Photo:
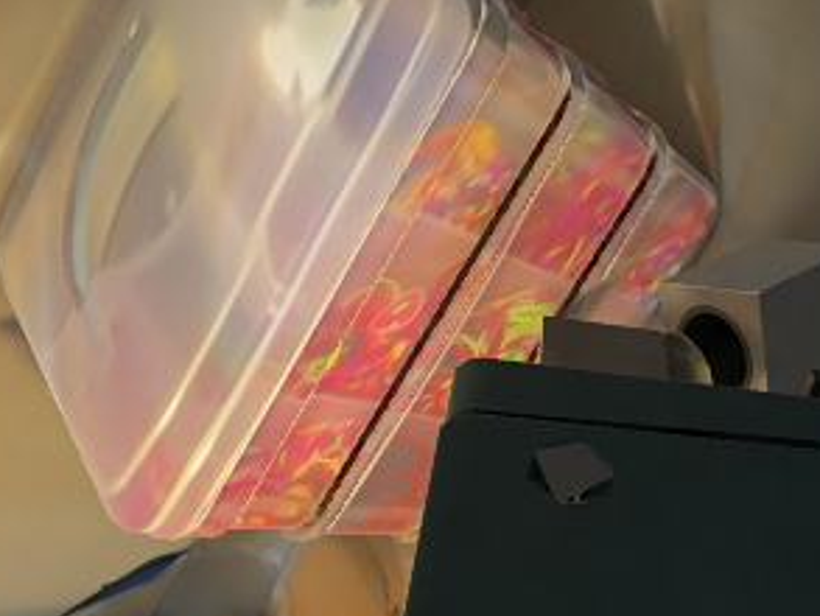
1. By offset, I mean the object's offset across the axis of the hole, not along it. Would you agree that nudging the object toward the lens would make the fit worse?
Yes
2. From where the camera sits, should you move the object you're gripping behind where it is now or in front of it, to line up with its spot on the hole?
Behind
